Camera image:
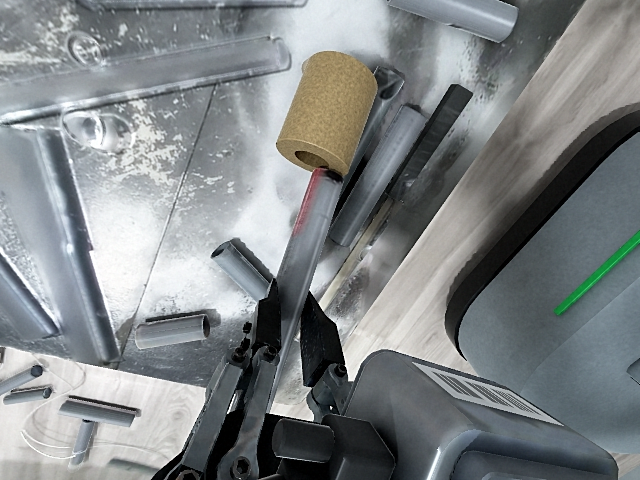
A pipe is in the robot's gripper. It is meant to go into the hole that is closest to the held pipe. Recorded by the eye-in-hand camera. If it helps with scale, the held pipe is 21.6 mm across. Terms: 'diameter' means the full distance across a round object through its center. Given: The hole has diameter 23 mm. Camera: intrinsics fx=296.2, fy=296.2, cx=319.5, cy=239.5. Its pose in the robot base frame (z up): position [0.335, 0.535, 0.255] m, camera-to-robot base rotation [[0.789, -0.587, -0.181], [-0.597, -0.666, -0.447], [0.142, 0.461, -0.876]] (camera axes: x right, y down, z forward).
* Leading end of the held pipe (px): x=328, y=176
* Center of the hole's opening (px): x=311, y=160
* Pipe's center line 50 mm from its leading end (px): x=304, y=247
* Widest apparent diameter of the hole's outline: 37 px
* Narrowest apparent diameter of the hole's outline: 12 px
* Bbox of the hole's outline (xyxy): [294, 150, 329, 168]
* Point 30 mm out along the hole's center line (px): x=295, y=204
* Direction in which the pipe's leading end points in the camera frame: [0.30, -0.93, 0.19]
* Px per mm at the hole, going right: 1.6
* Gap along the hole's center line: 3.4 mm
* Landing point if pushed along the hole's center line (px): x=330, y=172

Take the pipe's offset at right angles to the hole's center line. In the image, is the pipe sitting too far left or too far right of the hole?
Right

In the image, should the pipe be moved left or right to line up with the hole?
Left

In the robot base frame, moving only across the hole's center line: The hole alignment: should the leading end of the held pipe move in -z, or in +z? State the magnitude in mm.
+z, 4.7 mm

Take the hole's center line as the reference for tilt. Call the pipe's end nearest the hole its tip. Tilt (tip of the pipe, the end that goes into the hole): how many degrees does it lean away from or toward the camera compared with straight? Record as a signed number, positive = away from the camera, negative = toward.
6°

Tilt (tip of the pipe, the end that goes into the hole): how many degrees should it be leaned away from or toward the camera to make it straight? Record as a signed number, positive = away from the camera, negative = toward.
-6°

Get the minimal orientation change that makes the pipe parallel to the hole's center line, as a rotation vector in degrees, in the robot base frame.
[3, -5, 0]

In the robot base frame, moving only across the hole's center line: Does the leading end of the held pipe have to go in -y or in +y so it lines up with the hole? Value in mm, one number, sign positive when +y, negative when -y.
15.0

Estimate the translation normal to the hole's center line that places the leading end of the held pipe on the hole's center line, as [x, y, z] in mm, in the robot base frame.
[-4.4, 15.0, 4.7]

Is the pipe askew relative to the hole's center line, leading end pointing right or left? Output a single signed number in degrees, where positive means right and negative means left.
-1

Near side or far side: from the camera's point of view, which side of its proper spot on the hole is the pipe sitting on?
Far side

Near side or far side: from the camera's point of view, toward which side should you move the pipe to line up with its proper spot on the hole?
Near side
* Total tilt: 6 degrees
